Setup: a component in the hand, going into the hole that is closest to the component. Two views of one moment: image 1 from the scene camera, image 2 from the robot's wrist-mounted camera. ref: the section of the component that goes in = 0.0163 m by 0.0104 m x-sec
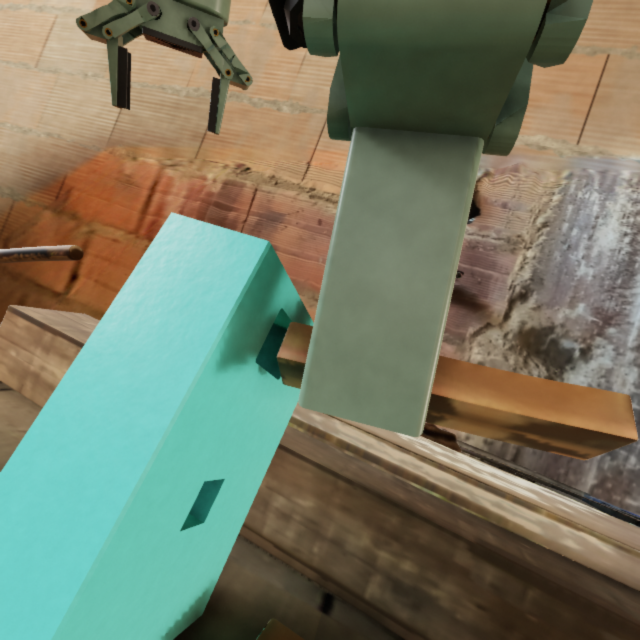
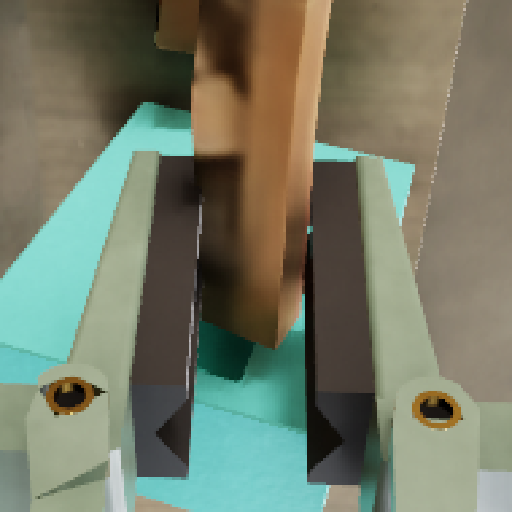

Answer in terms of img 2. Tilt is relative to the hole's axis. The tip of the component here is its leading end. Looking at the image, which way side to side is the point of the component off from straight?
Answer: Right
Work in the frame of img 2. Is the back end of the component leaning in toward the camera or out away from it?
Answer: toward
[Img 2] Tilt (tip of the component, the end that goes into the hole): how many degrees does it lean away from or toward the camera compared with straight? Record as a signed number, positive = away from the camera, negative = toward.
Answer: 8°
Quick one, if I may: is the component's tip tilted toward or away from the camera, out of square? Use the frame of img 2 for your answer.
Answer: Away
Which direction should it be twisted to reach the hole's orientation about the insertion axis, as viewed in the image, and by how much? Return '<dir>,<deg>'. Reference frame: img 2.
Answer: counterclockwise,14
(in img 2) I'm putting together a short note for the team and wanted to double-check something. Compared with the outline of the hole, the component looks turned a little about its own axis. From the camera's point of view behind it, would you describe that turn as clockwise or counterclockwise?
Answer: Clockwise
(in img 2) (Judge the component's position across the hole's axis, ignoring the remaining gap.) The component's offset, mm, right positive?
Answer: 9.7 mm
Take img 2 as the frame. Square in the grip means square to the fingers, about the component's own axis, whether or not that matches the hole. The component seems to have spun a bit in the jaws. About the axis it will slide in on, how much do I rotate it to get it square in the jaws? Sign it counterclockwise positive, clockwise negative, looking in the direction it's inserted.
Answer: 28°
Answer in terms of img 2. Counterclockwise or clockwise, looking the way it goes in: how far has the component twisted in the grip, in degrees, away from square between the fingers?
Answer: clockwise, 28 degrees
